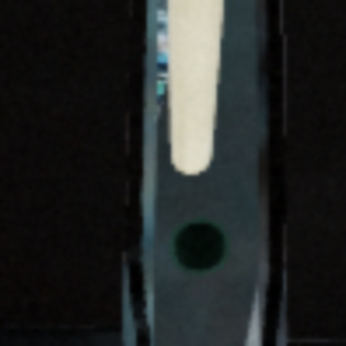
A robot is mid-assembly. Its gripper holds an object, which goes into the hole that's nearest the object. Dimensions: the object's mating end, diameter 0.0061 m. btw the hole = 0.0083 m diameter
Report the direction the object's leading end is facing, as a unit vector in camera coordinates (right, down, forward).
[-0.07, 0.33, 0.94]
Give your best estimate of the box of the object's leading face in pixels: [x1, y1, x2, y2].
[171, 136, 211, 175]
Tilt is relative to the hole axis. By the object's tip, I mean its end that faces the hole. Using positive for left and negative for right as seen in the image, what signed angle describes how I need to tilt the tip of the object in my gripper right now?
-2°
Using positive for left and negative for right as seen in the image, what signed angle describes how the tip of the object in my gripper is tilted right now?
2°
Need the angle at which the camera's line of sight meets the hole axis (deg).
23
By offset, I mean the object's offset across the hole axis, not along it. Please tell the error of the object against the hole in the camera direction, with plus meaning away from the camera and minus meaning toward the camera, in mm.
+2.1 mm
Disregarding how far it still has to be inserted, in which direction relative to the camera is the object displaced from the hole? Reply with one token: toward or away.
away
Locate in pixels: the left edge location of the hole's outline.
(173, 249)
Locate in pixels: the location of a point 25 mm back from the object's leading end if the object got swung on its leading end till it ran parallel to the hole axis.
(183, 78)
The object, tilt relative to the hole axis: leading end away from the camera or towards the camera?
Away
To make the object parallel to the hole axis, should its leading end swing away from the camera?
No
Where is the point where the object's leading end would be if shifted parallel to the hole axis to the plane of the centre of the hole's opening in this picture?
(199, 234)
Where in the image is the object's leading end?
(191, 156)
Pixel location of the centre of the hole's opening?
(199, 246)
